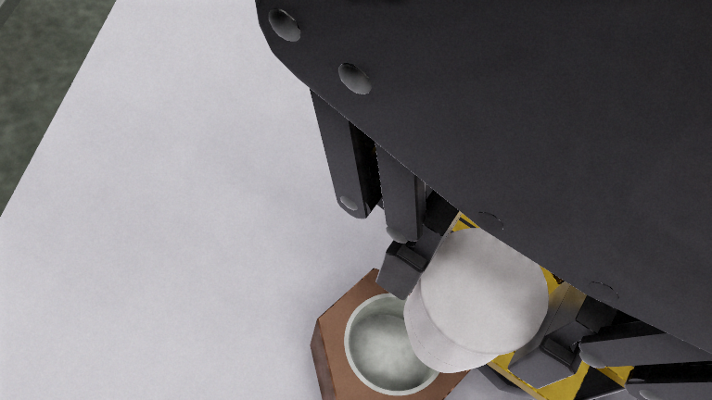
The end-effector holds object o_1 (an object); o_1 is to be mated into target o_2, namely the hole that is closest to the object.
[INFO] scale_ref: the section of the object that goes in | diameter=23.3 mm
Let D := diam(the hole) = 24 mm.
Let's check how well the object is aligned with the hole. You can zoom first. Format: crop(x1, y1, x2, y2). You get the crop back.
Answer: crop(260, 140, 520, 400)
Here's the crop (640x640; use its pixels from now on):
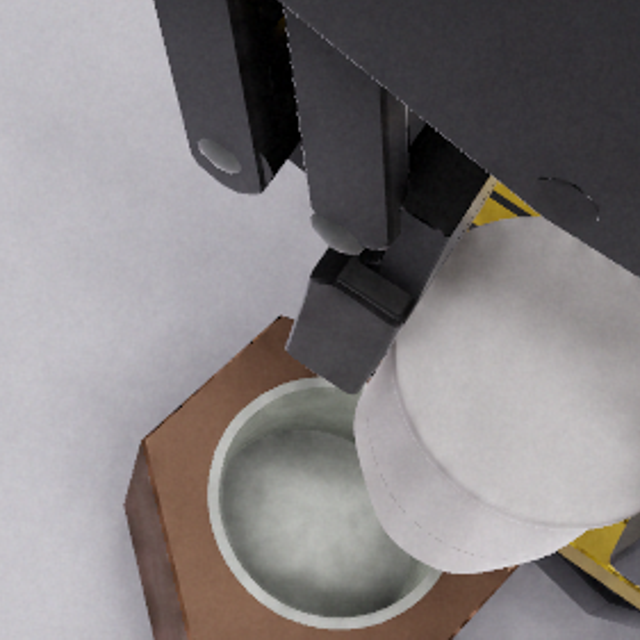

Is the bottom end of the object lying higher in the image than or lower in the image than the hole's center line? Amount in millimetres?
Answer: higher, 0.6 mm

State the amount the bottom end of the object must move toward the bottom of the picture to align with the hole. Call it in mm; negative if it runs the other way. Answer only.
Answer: +0.6

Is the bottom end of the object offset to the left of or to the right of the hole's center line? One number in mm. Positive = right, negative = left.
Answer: +10.3

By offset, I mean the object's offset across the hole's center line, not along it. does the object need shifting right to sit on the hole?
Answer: no

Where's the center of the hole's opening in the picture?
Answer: (333, 498)

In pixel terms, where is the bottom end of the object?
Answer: (472, 452)

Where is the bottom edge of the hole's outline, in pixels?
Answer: (337, 618)

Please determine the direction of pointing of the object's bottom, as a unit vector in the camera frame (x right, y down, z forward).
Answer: [-0.11, 0.45, 0.89]

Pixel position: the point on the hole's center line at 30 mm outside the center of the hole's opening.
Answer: (399, 409)

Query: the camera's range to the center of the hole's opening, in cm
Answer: 16.2 cm

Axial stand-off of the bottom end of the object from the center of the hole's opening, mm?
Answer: 16.4 mm

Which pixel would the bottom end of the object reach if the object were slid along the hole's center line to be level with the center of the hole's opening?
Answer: (430, 496)
